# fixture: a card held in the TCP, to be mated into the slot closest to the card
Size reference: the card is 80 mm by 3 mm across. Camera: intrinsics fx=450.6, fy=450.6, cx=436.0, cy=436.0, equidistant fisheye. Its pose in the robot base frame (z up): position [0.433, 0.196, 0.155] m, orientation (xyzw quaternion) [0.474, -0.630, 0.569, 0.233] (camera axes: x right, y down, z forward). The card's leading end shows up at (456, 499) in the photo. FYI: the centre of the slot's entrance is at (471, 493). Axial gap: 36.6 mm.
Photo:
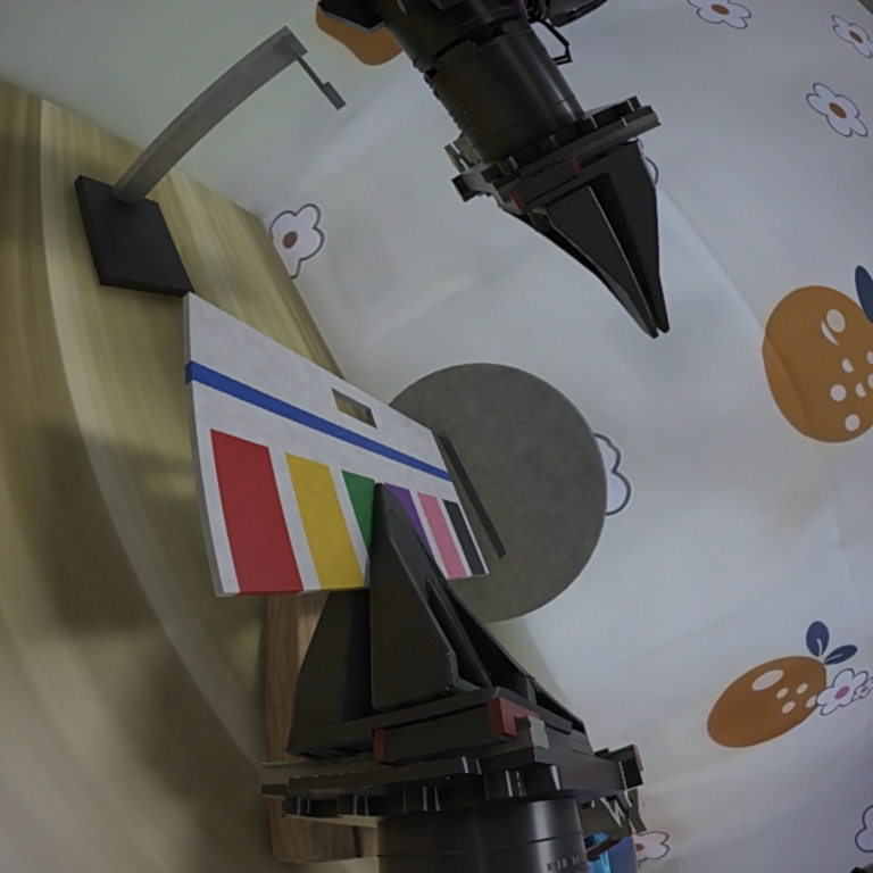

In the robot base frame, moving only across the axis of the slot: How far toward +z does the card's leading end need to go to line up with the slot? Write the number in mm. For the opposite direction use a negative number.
-0.5
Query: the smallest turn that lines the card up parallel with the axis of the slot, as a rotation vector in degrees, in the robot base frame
[1, 0, 10]
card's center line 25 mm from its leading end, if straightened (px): (439, 501)
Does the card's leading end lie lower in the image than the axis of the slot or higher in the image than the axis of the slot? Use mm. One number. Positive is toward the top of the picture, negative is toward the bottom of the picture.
-2.2
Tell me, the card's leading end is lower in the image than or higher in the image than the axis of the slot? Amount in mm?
2.2 mm lower
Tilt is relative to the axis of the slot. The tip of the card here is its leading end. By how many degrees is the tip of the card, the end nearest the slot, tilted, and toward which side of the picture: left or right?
5.6° to the right
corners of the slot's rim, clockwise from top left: (436, 434), (444, 429), (508, 555), (499, 559)
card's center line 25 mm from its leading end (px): (434, 493)
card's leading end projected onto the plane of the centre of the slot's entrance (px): (474, 497)
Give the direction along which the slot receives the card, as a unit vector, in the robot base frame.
[0.00, -1.00, 0.00]
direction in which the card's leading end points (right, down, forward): [0.42, 0.24, 0.88]
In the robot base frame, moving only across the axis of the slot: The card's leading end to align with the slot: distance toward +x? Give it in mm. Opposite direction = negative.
2.8
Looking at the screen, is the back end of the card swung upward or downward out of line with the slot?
upward
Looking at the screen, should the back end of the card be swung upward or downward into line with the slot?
downward
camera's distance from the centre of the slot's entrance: 26.0 cm
